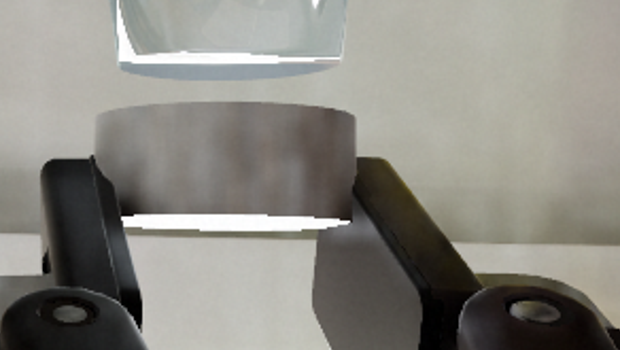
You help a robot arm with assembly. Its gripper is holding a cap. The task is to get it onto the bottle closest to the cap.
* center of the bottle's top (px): (228, 64)
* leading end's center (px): (222, 119)
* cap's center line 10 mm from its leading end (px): (222, 205)
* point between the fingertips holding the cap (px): (210, 229)
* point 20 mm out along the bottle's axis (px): (231, 241)
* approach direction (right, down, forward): [0.01, -0.99, 0.11]
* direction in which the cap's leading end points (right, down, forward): [0.02, -0.99, 0.12]
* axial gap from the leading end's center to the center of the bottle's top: 5.8 mm
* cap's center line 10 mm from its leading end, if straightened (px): (224, 205)
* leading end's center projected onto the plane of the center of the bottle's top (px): (222, 70)
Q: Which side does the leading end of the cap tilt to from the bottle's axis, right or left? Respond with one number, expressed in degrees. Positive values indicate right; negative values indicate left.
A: 0.9
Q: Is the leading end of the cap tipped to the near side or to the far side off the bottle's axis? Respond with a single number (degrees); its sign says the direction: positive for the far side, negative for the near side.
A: 0.3
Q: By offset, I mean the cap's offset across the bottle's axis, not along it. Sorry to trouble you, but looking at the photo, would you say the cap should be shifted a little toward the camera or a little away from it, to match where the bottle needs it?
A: toward
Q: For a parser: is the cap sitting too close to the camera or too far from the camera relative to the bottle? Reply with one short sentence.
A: It is too far from the camera.
